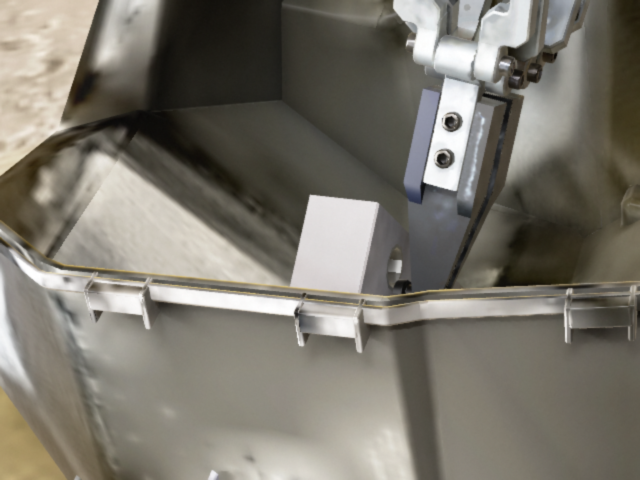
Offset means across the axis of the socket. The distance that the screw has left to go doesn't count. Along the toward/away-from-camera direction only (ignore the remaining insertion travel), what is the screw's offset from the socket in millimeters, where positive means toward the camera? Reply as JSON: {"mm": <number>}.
{"mm": -1.6}
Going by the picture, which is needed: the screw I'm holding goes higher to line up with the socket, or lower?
higher
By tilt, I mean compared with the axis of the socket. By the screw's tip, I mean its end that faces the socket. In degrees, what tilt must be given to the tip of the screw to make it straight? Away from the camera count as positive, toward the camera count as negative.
-6°
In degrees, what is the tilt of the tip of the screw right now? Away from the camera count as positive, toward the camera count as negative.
+6°
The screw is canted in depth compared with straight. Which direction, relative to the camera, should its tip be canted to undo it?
Toward the camera
